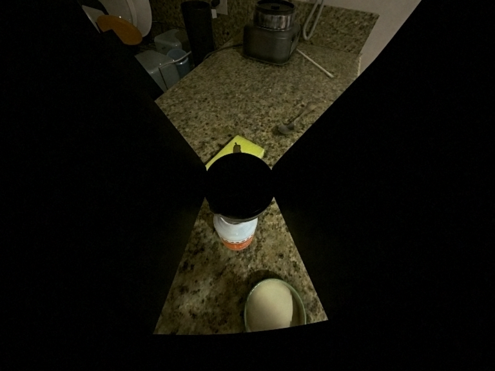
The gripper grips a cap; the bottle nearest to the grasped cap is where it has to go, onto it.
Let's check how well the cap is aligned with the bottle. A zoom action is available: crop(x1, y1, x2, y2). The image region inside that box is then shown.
crop(170, 150, 300, 280)
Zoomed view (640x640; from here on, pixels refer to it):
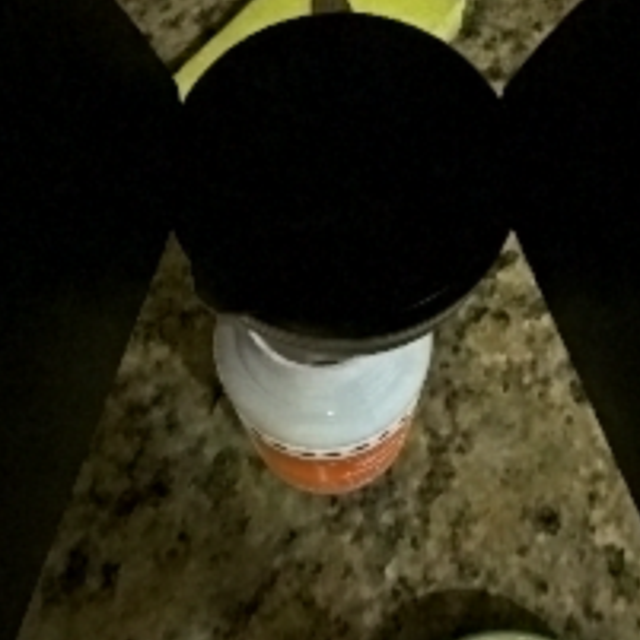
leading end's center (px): [343, 200]
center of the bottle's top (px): [320, 295]
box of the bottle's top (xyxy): [242, 226, 397, 373]
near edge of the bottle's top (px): [324, 373]
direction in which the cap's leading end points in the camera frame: [-0.05, 0.40, 0.92]
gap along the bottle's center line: 61.4 mm
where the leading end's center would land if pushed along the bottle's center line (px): [345, 345]
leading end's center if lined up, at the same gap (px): [305, 132]
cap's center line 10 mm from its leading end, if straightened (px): [343, 160]

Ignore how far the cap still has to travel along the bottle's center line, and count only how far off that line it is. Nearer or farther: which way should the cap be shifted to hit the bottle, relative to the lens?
Farther

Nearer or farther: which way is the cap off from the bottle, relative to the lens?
Nearer

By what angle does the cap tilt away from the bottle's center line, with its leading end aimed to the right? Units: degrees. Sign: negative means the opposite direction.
0

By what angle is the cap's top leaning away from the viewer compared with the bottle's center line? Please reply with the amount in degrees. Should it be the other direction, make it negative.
-6

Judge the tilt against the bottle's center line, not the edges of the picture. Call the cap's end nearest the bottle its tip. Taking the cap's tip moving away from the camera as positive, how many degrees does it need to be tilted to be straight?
-6°
